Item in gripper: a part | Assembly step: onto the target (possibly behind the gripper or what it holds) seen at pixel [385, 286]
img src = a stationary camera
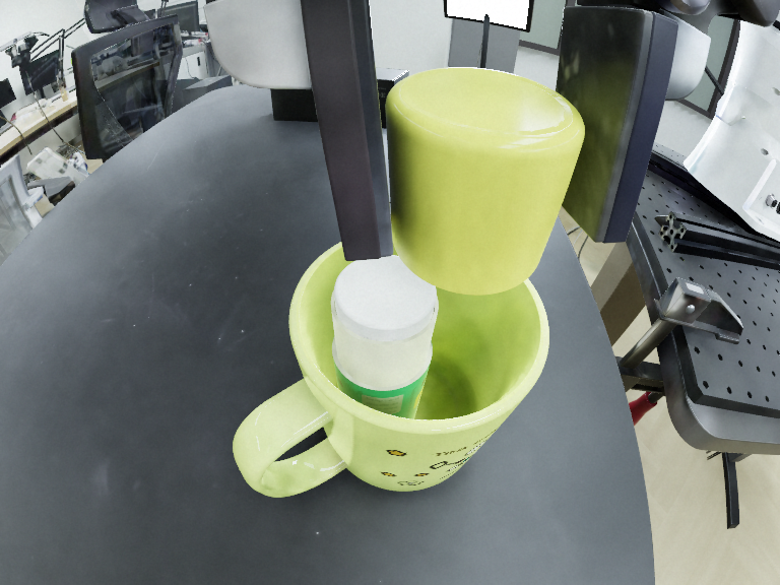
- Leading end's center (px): (468, 233)
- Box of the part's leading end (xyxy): [392, 187, 541, 295]
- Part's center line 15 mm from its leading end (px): (477, 172)
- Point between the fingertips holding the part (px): (481, 217)
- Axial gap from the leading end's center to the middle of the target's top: 18.8 mm
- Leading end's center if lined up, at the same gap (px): (388, 221)
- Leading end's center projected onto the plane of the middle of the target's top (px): (452, 296)
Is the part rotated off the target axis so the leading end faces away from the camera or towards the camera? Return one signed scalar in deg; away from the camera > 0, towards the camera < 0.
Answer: 8
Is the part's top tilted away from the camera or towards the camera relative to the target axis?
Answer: Towards
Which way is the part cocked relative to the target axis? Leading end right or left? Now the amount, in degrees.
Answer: 4° right
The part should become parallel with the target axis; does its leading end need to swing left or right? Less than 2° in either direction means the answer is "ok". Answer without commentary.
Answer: Left
